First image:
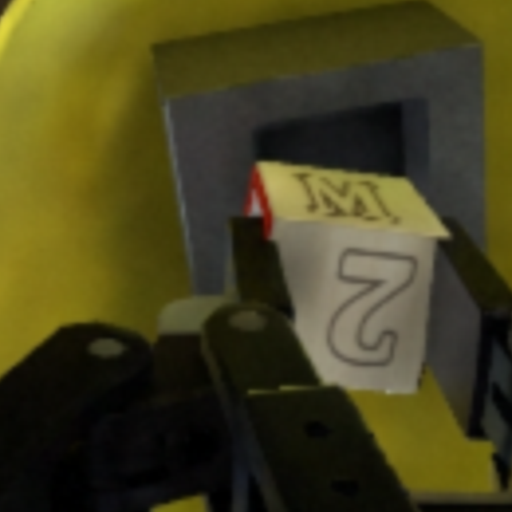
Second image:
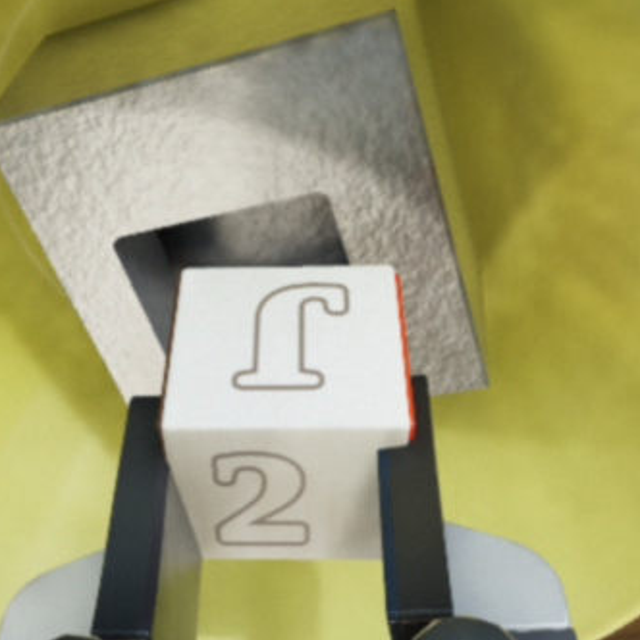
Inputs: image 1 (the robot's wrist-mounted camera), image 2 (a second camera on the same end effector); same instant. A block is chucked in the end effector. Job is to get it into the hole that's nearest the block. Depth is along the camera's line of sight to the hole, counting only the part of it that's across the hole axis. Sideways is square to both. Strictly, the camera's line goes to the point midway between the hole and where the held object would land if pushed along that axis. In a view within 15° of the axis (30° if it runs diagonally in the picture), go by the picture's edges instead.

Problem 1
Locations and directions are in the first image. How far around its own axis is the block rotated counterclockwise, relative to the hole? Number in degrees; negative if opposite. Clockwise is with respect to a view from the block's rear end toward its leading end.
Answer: -16

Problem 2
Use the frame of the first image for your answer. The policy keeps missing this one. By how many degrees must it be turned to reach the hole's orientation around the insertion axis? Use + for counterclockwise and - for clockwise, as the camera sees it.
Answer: 16°

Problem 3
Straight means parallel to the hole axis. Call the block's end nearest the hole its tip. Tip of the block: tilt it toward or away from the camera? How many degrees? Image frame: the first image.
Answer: Toward, 8°

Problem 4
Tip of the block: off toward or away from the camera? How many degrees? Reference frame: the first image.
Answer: Away, 8°

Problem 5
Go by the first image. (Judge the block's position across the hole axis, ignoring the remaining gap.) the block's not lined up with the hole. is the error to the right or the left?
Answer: to the left

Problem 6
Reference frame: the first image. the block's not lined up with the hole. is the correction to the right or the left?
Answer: to the right

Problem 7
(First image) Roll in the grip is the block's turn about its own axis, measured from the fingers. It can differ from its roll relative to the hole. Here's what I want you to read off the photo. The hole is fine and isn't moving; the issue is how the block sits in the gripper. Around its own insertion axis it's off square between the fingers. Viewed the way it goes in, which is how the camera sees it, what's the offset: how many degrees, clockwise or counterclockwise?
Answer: 7 degrees clockwise
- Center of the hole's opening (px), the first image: [345, 187]
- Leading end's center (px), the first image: [319, 240]
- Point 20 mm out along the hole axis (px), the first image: [372, 232]
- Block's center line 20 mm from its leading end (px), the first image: [337, 281]
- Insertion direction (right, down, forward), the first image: [-0.11, -0.40, 0.91]
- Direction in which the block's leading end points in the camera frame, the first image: [-0.04, -0.28, 0.96]
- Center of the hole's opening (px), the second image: [249, 303]
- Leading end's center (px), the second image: [288, 338]
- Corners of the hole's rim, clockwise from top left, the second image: [107, 239], [325, 189], [383, 364], [185, 398]
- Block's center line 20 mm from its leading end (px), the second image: [286, 440]
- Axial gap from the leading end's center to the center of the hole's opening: 15 mm
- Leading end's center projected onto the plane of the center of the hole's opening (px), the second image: [298, 281]
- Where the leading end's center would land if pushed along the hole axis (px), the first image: [302, 205]

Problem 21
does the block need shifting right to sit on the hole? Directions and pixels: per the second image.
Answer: no

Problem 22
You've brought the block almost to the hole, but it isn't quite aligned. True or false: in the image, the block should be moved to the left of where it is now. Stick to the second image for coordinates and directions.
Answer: True

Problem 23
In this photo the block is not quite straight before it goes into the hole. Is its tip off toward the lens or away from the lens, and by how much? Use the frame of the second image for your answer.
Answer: Toward the lens, 5°

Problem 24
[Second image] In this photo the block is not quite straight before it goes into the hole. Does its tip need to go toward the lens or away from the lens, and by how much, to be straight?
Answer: Away from the lens, 5°
